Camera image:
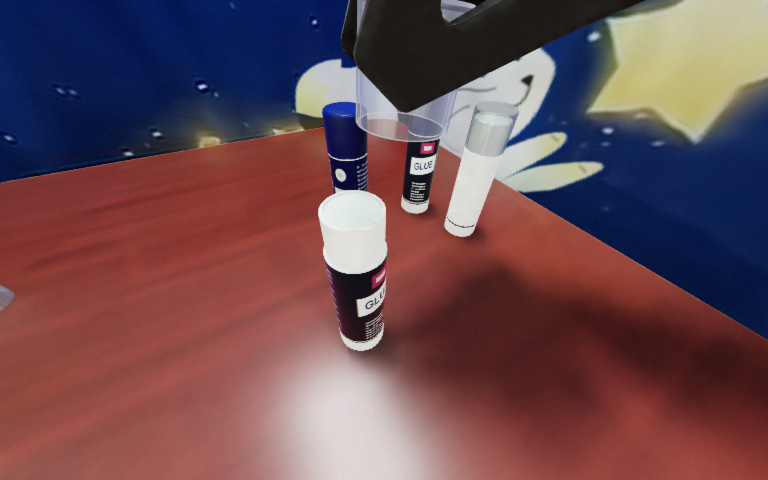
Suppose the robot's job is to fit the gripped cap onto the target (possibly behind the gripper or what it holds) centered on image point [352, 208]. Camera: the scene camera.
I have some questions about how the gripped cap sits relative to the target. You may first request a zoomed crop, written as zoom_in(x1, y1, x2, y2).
zoom_in(290, 60, 510, 280)
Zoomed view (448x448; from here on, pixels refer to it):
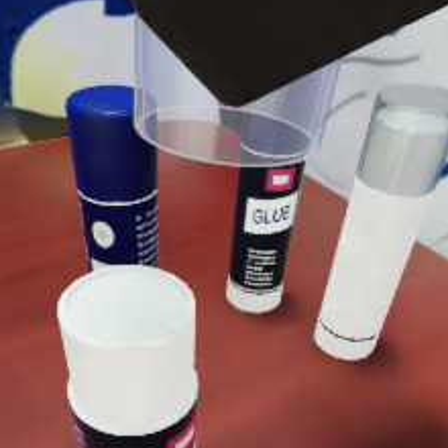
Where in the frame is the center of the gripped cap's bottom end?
(226, 132)
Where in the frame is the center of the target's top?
(127, 302)
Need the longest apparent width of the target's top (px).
139 px
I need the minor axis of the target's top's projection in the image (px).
84 px
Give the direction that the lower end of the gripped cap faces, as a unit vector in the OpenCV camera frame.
[-0.09, 0.74, 0.66]
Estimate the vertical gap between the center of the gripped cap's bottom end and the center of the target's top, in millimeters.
25 mm
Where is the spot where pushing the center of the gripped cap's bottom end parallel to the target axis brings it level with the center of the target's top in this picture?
(215, 286)
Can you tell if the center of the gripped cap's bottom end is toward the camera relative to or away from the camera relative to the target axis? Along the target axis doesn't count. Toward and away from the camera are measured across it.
away
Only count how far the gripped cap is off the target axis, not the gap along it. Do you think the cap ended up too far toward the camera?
No
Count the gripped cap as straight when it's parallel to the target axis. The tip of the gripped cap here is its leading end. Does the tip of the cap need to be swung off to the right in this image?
Yes.
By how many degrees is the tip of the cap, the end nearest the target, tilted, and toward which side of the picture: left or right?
4° to the left
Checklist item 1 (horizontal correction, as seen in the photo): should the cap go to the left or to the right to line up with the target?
Left
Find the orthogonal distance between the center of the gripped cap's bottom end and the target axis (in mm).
15 mm
